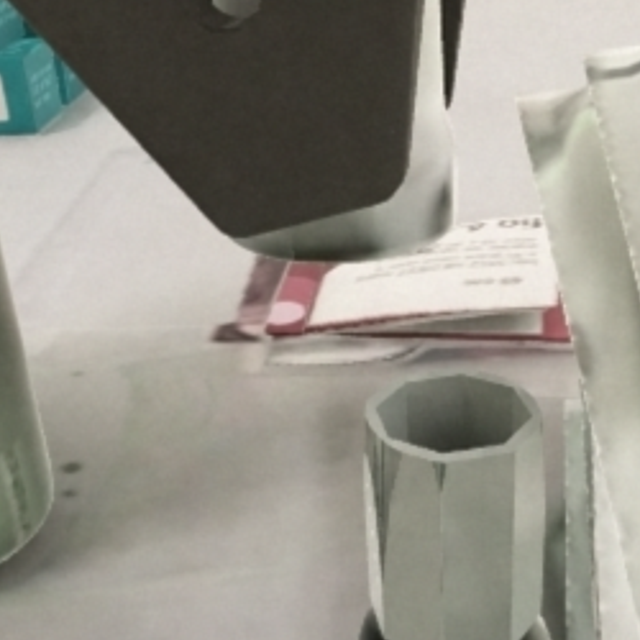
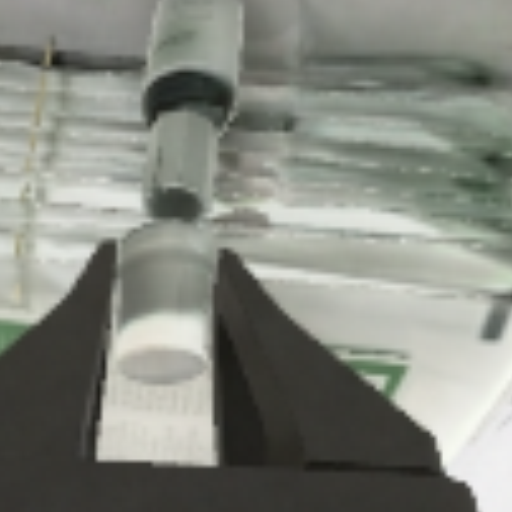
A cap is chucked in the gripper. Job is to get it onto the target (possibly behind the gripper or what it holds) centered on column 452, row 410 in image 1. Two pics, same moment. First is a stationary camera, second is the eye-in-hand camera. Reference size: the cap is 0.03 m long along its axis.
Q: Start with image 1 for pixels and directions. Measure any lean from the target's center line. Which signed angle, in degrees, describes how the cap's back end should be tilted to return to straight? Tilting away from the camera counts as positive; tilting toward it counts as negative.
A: -2°

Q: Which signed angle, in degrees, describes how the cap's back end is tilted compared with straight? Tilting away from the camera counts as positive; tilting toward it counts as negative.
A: +2°

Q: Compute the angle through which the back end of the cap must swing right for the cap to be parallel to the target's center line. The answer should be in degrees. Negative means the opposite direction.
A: 0

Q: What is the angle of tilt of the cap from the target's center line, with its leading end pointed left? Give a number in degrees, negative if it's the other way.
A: 0

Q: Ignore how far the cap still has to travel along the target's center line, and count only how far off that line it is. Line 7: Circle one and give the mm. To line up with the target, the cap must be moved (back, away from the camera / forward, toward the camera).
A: Forward, toward the camera, 1.0 mm

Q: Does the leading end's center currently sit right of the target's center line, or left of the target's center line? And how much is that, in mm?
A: 9.6 mm left
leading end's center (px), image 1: (337, 222)
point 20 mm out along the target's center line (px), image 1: (449, 204)
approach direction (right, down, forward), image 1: [0.07, 0.85, 0.52]
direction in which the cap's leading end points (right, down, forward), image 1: [0.06, 0.87, 0.49]
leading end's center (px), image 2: (168, 246)
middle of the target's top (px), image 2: (175, 206)
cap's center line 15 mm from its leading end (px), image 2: (165, 305)
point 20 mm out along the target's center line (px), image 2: (168, 275)
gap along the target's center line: 18.6 mm
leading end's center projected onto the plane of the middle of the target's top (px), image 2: (176, 180)
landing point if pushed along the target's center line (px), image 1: (349, 409)

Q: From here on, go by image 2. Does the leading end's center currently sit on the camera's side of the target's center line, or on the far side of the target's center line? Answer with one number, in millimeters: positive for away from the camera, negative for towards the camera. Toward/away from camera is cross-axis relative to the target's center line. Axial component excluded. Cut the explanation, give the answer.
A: -9.6
